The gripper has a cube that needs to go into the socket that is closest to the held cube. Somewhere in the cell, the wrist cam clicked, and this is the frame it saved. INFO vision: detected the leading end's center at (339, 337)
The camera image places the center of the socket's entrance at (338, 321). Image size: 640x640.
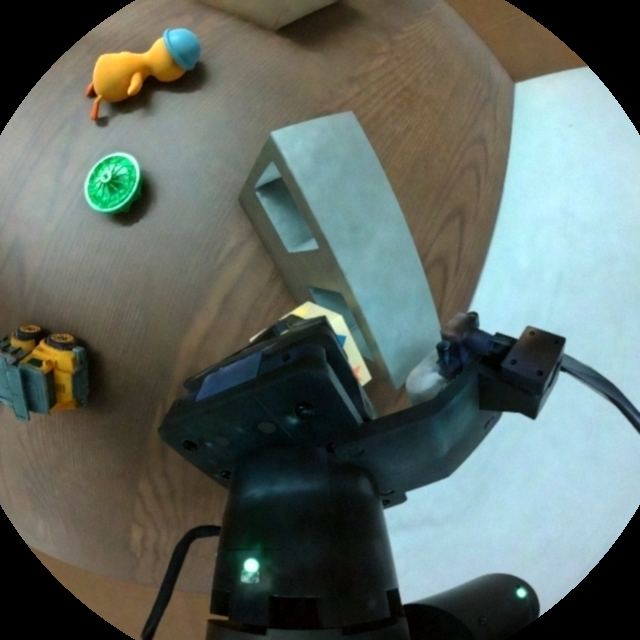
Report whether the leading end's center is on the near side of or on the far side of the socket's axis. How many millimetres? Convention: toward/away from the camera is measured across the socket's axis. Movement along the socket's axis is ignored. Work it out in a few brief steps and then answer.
Leading end at (339, 337), socket at (338, 321)
Gap along the axis ≈ 5.5 mm
Pushed straight in, it lands at (345, 332)
Its miss has a component of 1.3 px to the far side
Scale that way ≈ 0.45 px/mm
Offset = 1.3 / 0.45 = 2.9 mm
=> 2.9 mm to the far side
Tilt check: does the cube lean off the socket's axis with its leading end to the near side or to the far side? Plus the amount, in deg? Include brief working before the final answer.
If it were straight, the cube would be seen about 75° from end-on
It's seen about 75° from end-on
Its back end leans 75 - 75 = 0°
=> 0 deg
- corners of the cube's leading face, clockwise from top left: (308, 300), (342, 314), (372, 378), (336, 353)
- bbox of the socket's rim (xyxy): [306, 285, 375, 362]
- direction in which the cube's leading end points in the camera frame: [0.80, -0.55, 0.23]
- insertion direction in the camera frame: [0.79, -0.56, 0.25]
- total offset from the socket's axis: 9.2 mm
